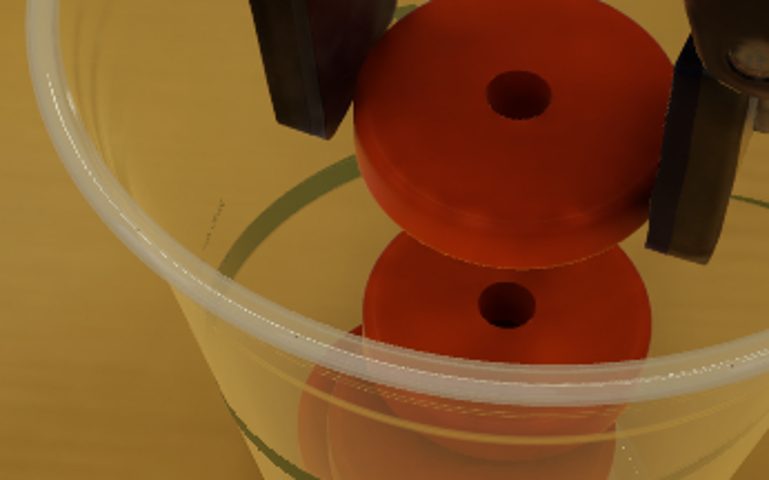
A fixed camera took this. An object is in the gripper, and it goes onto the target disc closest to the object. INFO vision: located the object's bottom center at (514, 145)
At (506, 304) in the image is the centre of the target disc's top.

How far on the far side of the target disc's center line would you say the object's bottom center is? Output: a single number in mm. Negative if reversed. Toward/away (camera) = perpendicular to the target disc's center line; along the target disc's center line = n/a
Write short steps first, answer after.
Bottom at (514, 145), target disc at (506, 304)
Gap along the axis ≈ 28.4 mm
Pushed straight on, it lands at (500, 284)
Its miss has a component of 19.3 px further from the camera
Scale that way ≈ 6.19 px/mm
Offset = 19.3 / 6.19 = 3.1 mm
Answer: 3.1
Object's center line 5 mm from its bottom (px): (516, 117)
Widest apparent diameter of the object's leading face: 322 px
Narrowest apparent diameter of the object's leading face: 246 px
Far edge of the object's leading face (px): (526, 29)
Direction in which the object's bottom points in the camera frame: [0.06, 0.60, 0.80]
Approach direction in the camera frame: [0.05, 0.61, 0.79]
